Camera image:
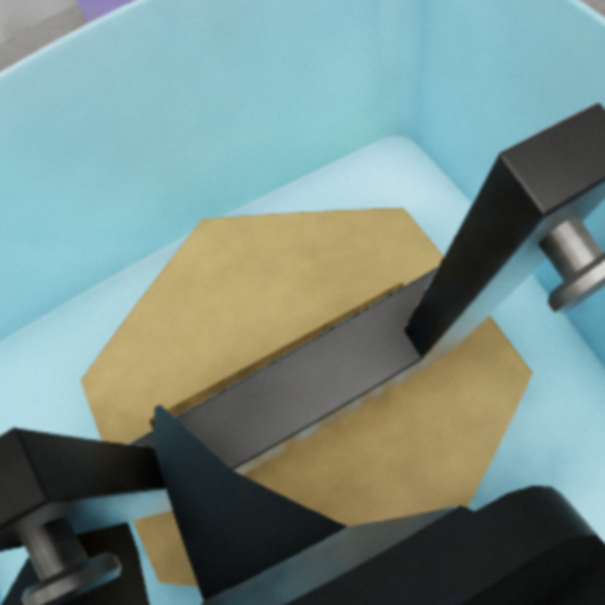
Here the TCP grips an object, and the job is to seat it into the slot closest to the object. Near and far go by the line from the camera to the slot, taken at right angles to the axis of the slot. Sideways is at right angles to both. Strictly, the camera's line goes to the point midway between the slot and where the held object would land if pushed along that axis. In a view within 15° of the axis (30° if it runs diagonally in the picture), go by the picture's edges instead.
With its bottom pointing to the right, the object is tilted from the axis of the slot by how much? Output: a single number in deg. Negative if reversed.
0
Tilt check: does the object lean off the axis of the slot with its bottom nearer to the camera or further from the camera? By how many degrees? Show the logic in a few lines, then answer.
If it were straight, the object would be seen about 20° from end-on
It's seen about 6° from end-on
Its back end leans 20 - 6 = 14° nearer to the camera, so its bottom points further from the camera
Final answer: 14 deg further
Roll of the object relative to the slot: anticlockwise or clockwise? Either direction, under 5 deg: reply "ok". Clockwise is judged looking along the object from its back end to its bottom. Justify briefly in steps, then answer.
Across its bottom, its midline runs from [170, 481] to [434, 328]
Matched to the slot, that would run from [169, 479] to [435, 331]
So it's rolled about 1° anticlockwise
Final answer: ok
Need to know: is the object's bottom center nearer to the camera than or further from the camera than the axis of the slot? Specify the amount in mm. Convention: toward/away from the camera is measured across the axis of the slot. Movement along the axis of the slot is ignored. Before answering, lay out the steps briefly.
Bottom at [303, 406], slot at [293, 378]
Gap along the axis ≈ 10.7 mm
Pushed straight in, it lands at [308, 417]
Its miss has a component of 42.2 px nearer to the camera
Scale that way ≈ 3.21 px/mm
Offset = 42.2 / 3.21 = 13.1 mm
Final answer: 13.1 mm nearer
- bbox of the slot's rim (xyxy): [148, 281, 440, 481]
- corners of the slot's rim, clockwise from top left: [148, 419], [402, 281], [440, 334], [175, 481]
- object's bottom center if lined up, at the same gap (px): [287, 364]
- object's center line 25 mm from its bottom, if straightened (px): [289, 371]
